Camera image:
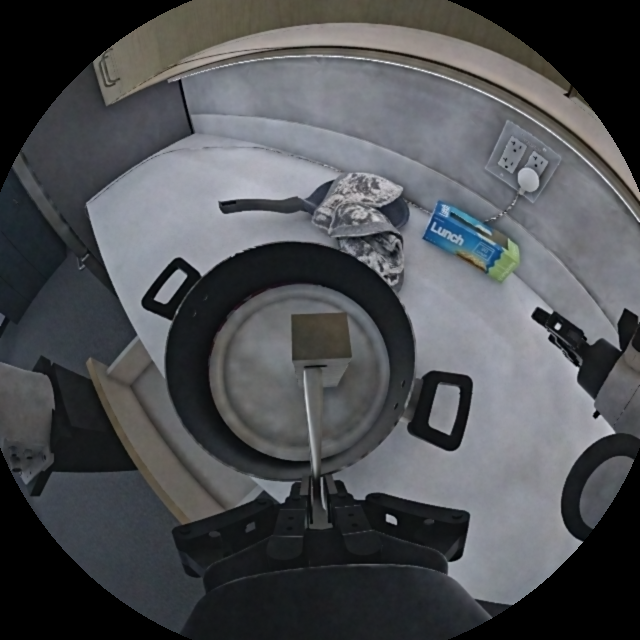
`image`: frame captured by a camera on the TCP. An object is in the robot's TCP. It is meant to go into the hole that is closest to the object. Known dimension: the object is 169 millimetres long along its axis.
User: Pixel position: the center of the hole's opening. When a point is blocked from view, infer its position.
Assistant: (315,366)

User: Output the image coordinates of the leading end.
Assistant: (312,367)

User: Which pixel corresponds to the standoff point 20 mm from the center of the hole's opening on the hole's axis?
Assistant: (317,392)

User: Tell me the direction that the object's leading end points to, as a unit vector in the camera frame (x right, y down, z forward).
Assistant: [-0.04, -0.94, 0.33]

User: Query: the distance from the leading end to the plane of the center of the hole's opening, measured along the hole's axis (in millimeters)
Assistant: 2.0

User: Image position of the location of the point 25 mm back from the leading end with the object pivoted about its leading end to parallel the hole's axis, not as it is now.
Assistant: (314,400)

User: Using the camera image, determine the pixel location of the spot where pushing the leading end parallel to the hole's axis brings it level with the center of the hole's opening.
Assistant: (312,364)

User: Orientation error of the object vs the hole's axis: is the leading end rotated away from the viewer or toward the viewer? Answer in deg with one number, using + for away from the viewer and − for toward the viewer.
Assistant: -8

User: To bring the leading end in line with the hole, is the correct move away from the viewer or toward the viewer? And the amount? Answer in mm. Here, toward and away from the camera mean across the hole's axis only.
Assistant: Can't tell exactly from this view: somewhere between 1.0 mm toward and 11.0 mm away. A closer look or another angle would help.
